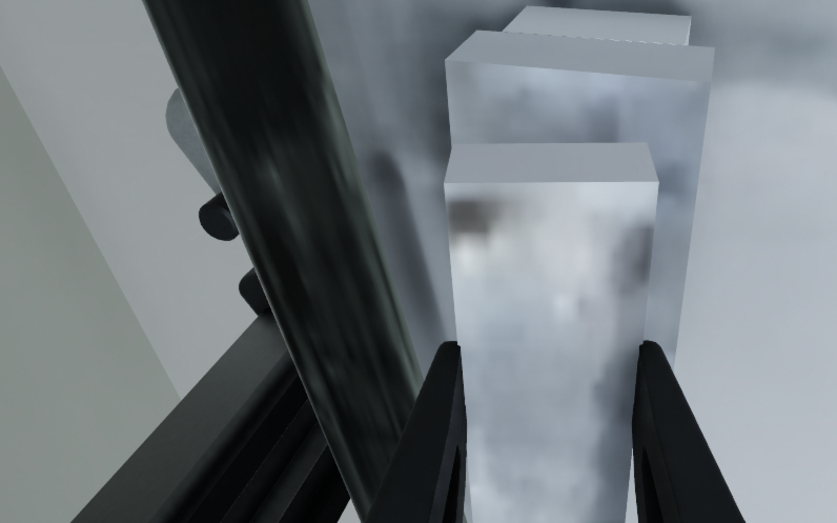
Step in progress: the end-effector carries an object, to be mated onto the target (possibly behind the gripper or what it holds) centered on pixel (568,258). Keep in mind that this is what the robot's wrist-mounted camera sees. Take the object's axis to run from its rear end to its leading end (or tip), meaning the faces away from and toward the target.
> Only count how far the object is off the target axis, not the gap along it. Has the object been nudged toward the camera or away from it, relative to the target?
Away from it
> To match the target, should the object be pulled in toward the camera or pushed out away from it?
Pulled in
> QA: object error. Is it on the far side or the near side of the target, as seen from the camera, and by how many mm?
Far side, 5.9 mm
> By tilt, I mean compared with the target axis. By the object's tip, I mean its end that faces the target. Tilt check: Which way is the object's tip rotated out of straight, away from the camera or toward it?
The tip is rotated 4° away from the camera.
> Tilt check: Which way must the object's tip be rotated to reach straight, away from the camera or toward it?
The tip must be rotated 4° toward the camera.
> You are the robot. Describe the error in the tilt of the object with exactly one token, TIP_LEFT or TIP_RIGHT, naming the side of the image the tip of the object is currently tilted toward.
TIP_LEFT
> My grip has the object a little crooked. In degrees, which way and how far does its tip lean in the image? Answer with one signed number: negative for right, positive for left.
14°
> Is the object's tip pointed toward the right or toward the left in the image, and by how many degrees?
Toward the left, 14°
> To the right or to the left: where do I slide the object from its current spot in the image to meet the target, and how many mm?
To the left, 1.8 mm
